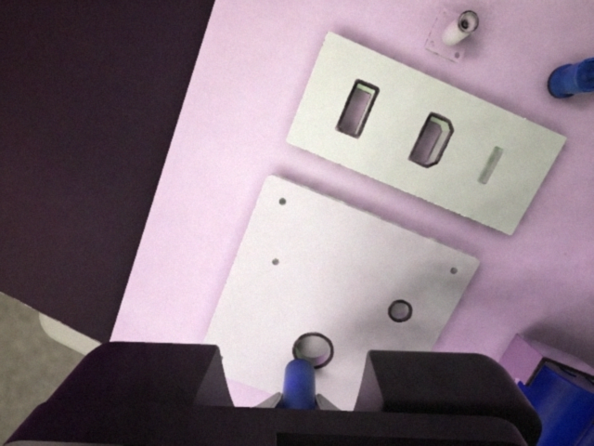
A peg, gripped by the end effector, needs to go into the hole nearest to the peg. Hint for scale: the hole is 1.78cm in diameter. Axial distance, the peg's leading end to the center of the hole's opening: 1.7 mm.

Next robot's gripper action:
Tilt the peg's tail end 4° away from the viewer, pivoting on its leading end. Shift the peg 7.2 mm to the right and 10.7 mm toward the viewer. Then slide it straight in.
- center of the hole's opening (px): (313, 351)
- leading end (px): (299, 371)
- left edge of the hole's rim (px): (295, 351)
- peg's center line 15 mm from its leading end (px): (299, 391)
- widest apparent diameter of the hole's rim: 35 px
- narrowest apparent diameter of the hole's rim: 31 px
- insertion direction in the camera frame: [0.01, -0.22, 0.98]
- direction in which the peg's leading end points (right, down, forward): [0.03, -0.16, 0.99]
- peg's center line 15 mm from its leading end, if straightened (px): (299, 392)
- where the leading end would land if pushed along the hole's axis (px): (299, 369)
